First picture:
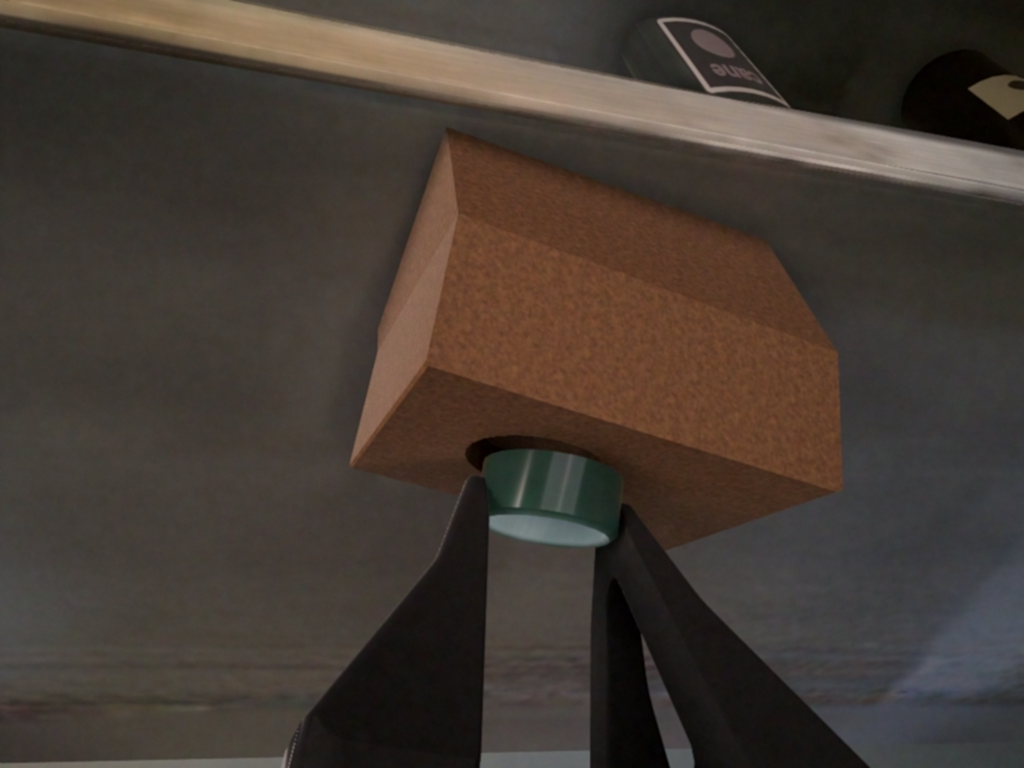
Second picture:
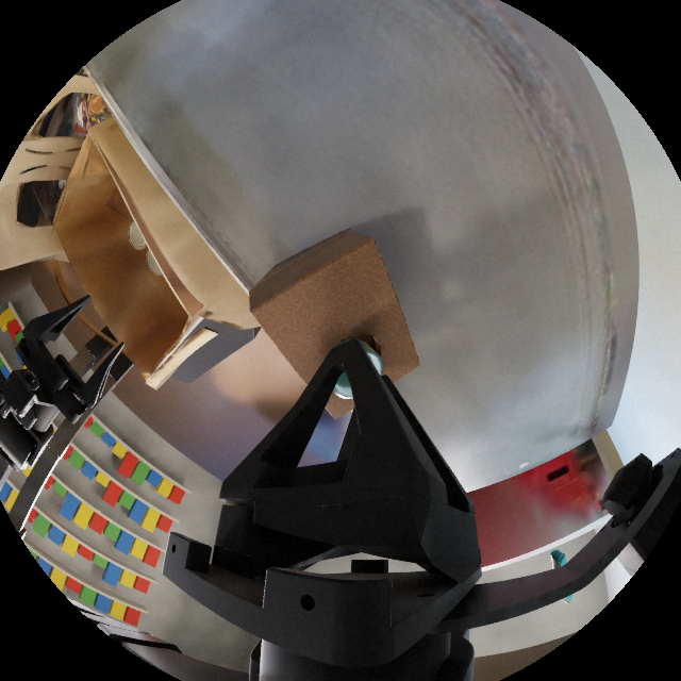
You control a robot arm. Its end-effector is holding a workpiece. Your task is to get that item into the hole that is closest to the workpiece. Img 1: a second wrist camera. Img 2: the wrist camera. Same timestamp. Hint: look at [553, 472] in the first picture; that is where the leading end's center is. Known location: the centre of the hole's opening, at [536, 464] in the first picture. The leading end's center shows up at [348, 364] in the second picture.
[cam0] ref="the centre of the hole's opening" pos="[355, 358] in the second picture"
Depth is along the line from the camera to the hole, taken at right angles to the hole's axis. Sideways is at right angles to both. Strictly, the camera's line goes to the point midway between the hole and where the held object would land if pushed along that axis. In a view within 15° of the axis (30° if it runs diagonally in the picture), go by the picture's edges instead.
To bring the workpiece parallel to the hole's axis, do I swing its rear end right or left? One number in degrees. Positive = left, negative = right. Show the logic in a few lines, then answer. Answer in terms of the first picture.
Leading end at [553, 472]
10 mm back along its center line: [546, 522]
If it were straight, that would be at [546, 521]
The difference has a component of 0.3 px left
At about 5.17 px/mm, that's 0.3 / 5.17 = 0.1 mm
Its rear end leans asin(0.1 / 10) = 1° that way, so its leading end points right
=> -1

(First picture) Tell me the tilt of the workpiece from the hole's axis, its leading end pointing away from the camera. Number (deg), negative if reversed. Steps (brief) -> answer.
If it were straight, the workpiece would be seen about 70° from end-on
It's seen about 74° from end-on
Its rear end leans 74 - 70 = 4° farther from the camera, so its leading end points closer to the camera
=> -4

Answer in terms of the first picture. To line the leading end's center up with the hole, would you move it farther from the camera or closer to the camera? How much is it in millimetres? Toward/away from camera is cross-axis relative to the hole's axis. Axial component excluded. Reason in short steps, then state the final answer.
The first picture: leading end at [553, 472], hole at [536, 464]
The second picture: leading end at [348, 364], hole at [355, 358]
Let g be the gap along the axis, d the offset away from the first picture's camera, and s the offset to the right in the first picture
s ≈ 3.5 mm
In the first picture it looks 1.1 mm out along the axis: 0.94 g + 0.35 d = 1.1
In the second picture it looks -4.7 mm across the axis (right is positive): 0.96 d - 0.28 s = -4.7
Solving: g = 2.6 mm, d = -3.9 mm
=> farther, 3.9 mm

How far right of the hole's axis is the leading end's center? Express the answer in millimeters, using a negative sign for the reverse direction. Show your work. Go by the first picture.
Leading end at [553, 472], hole at [536, 464]
Gap along the axis ≈ 2.7 mm
Pushed straight in, it lands at [554, 460]
Its miss has a component of 17.4 px right
Scale that way ≈ 4.95 px/mm
Offset = 17.4 / 4.95 = 3.5 mm
=> 3.5
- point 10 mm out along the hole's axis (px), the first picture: [529, 511]
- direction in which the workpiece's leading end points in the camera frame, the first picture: [0.15, -0.91, 0.37]
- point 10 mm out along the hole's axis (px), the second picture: [363, 369]
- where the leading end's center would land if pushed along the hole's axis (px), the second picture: [346, 361]

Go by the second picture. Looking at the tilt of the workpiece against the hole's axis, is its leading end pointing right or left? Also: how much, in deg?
left, 4°

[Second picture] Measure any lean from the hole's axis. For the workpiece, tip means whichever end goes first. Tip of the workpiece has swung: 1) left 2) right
1
